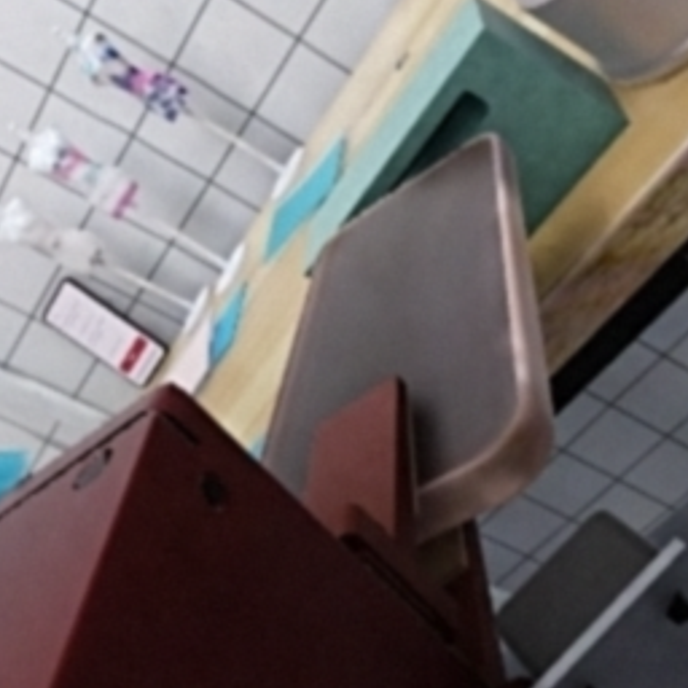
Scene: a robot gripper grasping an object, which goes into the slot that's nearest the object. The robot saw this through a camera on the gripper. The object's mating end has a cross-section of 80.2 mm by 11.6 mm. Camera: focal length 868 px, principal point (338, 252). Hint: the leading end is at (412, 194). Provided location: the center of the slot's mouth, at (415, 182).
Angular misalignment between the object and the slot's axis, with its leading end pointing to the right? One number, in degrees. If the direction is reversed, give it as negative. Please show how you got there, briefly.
Leading end at (412, 194)
50 mm back along its center line: (405, 262)
If it were straight, that would be at (417, 270)
The difference has a component of 11.2 px to the left
At about 3.22 px/mm, that's 11.2 / 3.22 = 3.5 mm
Its back end leans asin(3.5 / 50) = 4° that way, so its leading end points to the right
So: +4
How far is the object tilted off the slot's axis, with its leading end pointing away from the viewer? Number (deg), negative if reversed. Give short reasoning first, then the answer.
If it were straight, the object would be seen about 28° from end-on
It's seen about 25° from end-on
Its back end leans 28 - 25 = 3° toward the viewer, so its leading end points away from the viewer
So: +3
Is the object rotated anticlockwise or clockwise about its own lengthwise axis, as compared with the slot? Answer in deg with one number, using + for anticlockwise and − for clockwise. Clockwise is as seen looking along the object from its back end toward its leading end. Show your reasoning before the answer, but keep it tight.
Across its leading end, its midline runs from (343, 241) to (488, 144)
Matched to the slot, that would run from (364, 259) to (466, 124)
So it's rolled about 19° clockwise
So: -19
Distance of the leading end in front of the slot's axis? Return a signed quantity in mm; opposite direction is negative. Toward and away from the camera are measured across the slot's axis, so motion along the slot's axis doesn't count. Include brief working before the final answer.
Leading end at (412, 194), slot at (415, 182)
Gap along the axis ≈ 15.7 mm
Pushed straight in, it lands at (411, 175)
Its miss has a component of 7.6 px toward the viewer
Scale that way ≈ 2.36 px/mm
Offset = 7.6 / 2.36 = 3.2 mm
So: +3.2
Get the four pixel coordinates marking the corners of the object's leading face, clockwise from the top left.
(333, 230), (478, 132), (497, 156), (352, 251)
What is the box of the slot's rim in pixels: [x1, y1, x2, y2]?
[344, 88, 493, 265]
